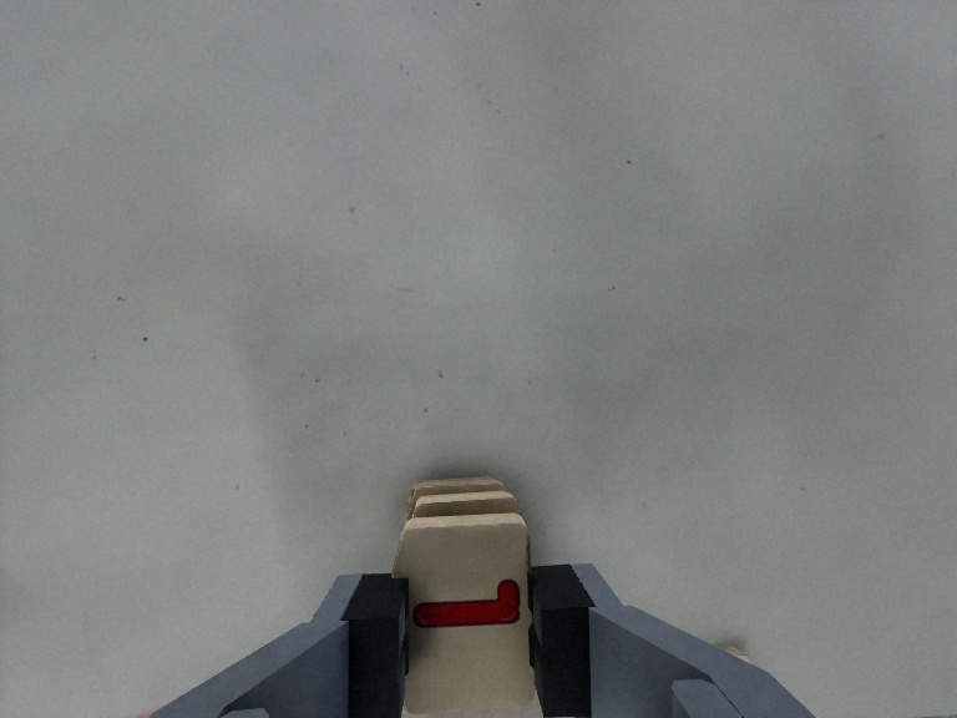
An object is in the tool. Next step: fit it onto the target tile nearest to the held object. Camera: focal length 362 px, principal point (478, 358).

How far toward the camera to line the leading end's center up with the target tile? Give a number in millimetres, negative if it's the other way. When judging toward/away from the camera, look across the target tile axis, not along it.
0.1

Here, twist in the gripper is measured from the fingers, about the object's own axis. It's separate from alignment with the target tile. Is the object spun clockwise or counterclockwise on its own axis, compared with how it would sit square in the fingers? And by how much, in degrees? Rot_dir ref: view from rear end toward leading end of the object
counterclockwise, 1 degree

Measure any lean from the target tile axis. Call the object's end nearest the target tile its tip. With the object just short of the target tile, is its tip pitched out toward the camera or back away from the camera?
Out toward the camera

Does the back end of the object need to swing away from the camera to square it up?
No

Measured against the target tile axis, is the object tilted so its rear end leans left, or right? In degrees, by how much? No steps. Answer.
left, 5 degrees

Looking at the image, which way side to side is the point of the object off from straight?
Right

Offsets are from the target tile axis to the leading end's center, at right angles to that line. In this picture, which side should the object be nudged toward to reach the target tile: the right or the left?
It should be nudged toward the right.

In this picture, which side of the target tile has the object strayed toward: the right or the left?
It has strayed toward the left.
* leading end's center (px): (462, 599)
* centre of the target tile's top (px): (466, 577)
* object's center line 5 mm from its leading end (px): (463, 614)
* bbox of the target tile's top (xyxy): [407, 497, 527, 663]
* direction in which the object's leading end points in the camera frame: [-0.06, 0.06, 1.00]
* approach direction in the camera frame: [-0.13, 0.12, 0.98]
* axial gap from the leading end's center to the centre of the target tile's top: 8.7 mm
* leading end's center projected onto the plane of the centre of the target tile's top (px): (459, 580)
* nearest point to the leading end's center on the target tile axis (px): (470, 596)
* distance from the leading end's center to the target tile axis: 1.8 mm
